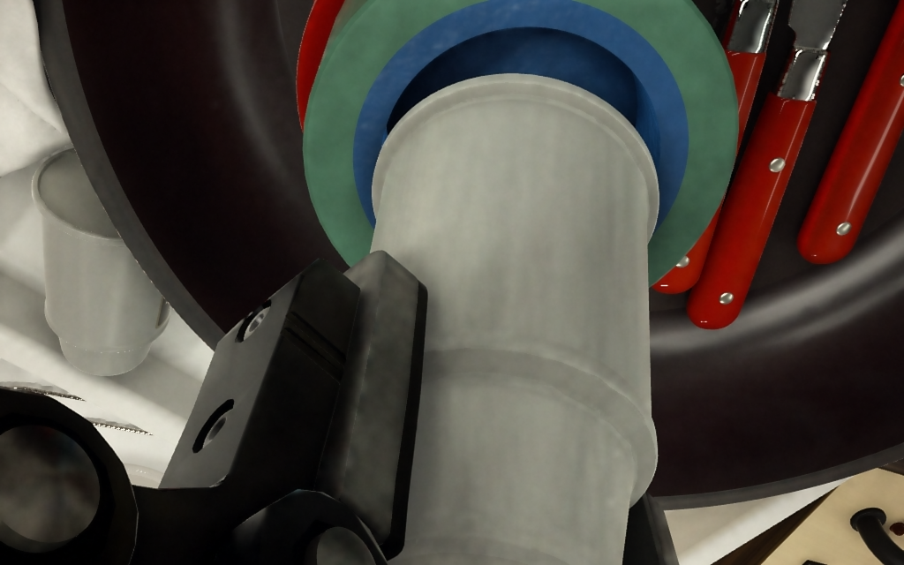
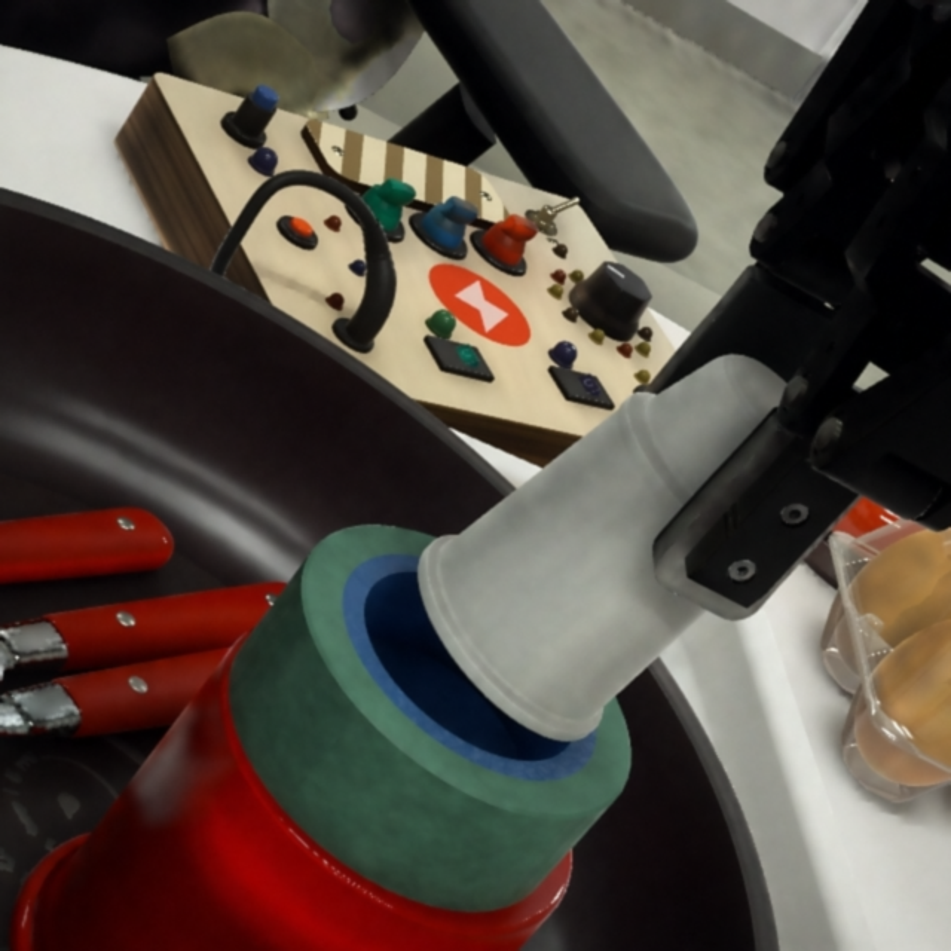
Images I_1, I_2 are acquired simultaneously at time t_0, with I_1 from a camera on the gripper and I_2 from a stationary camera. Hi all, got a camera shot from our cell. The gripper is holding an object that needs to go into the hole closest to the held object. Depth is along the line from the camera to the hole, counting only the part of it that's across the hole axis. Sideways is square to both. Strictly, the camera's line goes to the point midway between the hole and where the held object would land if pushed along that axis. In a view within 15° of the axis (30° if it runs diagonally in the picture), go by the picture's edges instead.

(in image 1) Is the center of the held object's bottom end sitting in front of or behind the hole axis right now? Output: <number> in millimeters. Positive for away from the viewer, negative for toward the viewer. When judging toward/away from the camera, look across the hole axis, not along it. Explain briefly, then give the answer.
Image 1: leading end at (513, 201), hole at (520, 166)
Image 2: leading end at (506, 640), hole at (471, 663)
Let g be the gap along the axis, d the offset away from image 1's camera, and s the offset to the right in image 1
s ≈ -2.2 mm
In image 1 it looks 5.3 mm out along the axis: 0.46 g + 0.89 d + 0.02 s = 5.3
In image 2 it looks 7.6 mm out along the axis: 0.86 g + 0.51 d + 0.06 s = 7.6
Solving: g = 7.8 mm, d = 2.0 mm
Answer: 2.0
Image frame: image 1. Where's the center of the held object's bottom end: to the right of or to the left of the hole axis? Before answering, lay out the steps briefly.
Leading end at (513, 201), hole at (520, 166)
Gap along the axis ≈ 7.8 mm
Pushed straight in, it lands at (509, 178)
Its miss has a component of 12.8 px to the left
Scale that way ≈ 5.82 px/mm
Offset = 12.8 / 5.82 = 2.2 mm
Answer: Left
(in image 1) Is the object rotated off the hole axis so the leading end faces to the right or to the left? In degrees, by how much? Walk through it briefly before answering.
Leading end at (513, 201)
50 mm back along its center line: (490, 450)
If it were straight, that would be at (549, 417)
The difference has a component of 66.0 px to the left
At about 8.6 px/mm, that's 66.0 / 8.6 = 7.7 mm
Its tail end leans asin(7.7 / 50) = 9° that way, so its leading end points to the right
Answer: Right, 9 deg
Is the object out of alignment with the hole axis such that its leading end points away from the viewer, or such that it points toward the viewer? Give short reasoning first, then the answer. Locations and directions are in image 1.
If it were straight, the object would be seen about 30° from end-on
It's seen about 36° from end-on
Its tail end leans 36 - 30 = 6° away from the viewer, so its leading end points toward the viewer
Answer: Toward
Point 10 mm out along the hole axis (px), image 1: (525, 194)
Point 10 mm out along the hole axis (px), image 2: (500, 628)
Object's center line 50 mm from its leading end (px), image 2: (698, 478)
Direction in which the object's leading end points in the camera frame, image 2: [-0.69, 0.61, 0.39]
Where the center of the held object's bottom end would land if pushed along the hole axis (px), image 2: (484, 668)
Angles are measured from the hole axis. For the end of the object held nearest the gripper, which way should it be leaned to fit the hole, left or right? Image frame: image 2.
left
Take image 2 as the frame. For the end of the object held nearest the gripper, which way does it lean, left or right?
right
